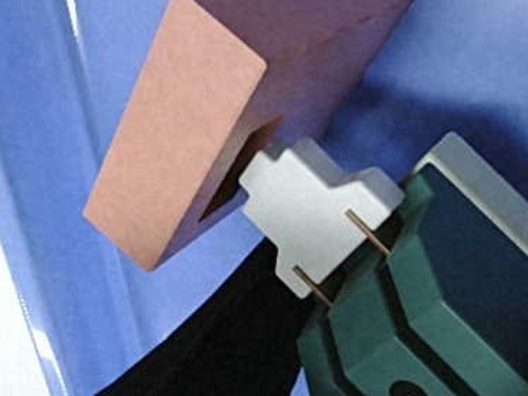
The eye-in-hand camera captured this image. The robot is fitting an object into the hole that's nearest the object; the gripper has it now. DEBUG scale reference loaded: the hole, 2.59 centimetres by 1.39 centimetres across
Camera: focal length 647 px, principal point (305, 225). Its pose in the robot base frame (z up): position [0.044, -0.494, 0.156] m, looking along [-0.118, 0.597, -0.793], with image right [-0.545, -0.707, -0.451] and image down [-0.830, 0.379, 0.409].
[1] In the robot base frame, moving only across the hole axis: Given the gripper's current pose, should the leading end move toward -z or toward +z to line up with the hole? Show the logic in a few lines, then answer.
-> Move toward the bottom of the picture ≈ 3.9 mm, along [-0.27, 0.76, 0.59]
Move away from the viewer ≈ 0.1 mm, along [-0.20, 0.56, -0.81]
z: 3.9 × 0.59 + 0.1 × -0.81 = 2.2 mm
So: +z
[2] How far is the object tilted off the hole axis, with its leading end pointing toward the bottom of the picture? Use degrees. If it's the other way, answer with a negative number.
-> -4
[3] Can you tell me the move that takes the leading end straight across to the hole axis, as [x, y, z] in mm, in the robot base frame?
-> [-1.1, 3.0, 2.2]
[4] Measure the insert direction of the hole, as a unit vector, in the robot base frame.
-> [0.94, 0.34, 0.00]
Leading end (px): (258, 158)
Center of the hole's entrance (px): (240, 169)
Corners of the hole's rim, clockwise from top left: (249, 133), (287, 111), (233, 198), (195, 225)
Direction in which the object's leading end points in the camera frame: [-0.71, -0.70, 0.06]
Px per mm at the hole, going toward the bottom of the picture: 5.0
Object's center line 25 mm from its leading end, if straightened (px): (353, 241)
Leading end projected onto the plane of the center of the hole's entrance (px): (253, 154)
